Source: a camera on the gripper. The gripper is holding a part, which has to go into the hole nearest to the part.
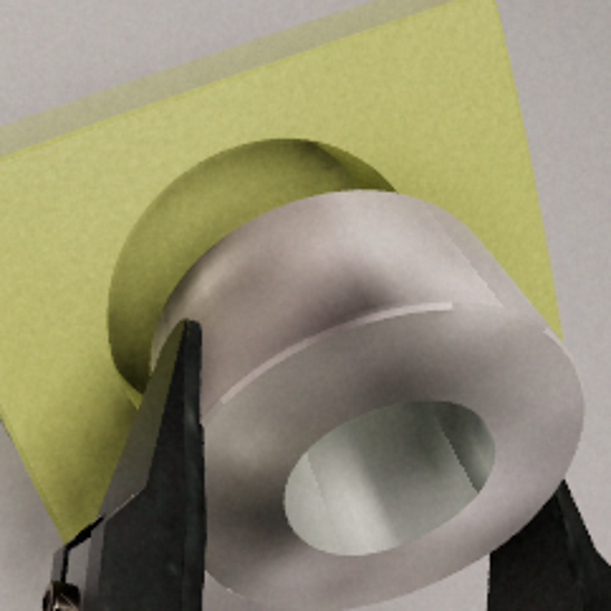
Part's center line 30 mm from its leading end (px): [386, 470]
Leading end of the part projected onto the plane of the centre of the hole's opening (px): [298, 322]
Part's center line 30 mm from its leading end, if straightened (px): [420, 418]
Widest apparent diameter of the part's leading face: 361 px
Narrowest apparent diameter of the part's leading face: 272 px
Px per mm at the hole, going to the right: 5.1
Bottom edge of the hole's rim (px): [277, 459]
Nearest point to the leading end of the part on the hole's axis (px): [310, 335]
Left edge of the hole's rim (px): [106, 327]

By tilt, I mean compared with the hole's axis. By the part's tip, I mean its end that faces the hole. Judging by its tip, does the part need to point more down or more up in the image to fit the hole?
down

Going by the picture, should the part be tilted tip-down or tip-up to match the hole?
tip-down
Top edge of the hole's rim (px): [277, 137]
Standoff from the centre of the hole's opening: 15 mm
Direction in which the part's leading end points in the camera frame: [-0.21, -0.38, 0.90]

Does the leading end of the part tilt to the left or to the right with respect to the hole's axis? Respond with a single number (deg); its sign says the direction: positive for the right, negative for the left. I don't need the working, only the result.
8

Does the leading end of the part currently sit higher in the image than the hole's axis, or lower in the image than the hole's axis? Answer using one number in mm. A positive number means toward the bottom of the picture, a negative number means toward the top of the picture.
3

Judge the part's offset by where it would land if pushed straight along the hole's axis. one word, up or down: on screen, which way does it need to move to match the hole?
up
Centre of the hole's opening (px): [277, 308]
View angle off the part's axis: 41°
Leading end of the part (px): [332, 350]
